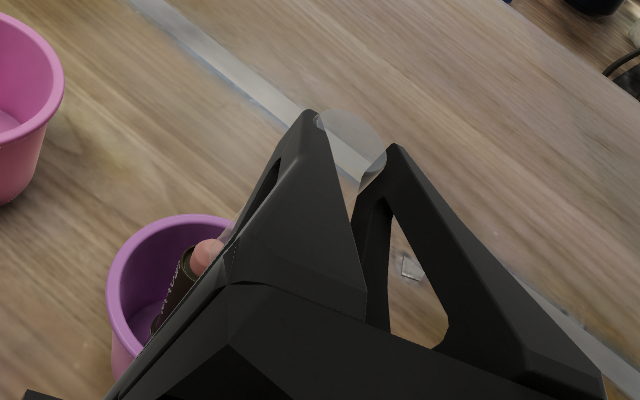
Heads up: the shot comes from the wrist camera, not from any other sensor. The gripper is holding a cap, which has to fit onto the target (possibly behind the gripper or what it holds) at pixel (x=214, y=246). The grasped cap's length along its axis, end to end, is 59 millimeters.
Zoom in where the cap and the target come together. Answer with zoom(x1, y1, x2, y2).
zoom(190, 200, 320, 330)
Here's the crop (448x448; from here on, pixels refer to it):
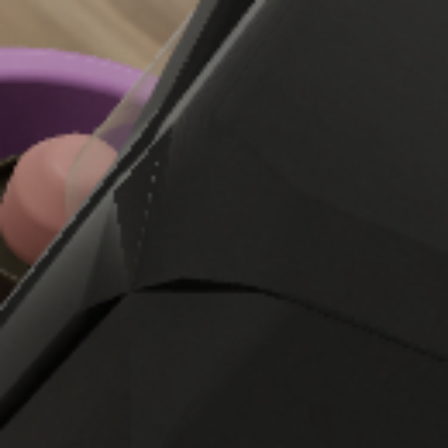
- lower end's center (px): [178, 220]
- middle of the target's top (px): [85, 159]
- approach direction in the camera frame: [-0.36, 0.60, 0.72]
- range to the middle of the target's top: 19.5 cm
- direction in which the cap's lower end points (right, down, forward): [-0.51, 0.54, 0.67]
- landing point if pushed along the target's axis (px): [172, 231]
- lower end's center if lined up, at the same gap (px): [91, 148]

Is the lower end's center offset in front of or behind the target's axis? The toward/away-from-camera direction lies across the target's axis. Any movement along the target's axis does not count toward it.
in front

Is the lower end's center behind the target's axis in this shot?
no

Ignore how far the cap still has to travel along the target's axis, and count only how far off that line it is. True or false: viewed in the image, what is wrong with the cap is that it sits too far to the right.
True

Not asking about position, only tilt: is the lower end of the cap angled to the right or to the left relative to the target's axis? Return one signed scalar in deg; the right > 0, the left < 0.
-9.5
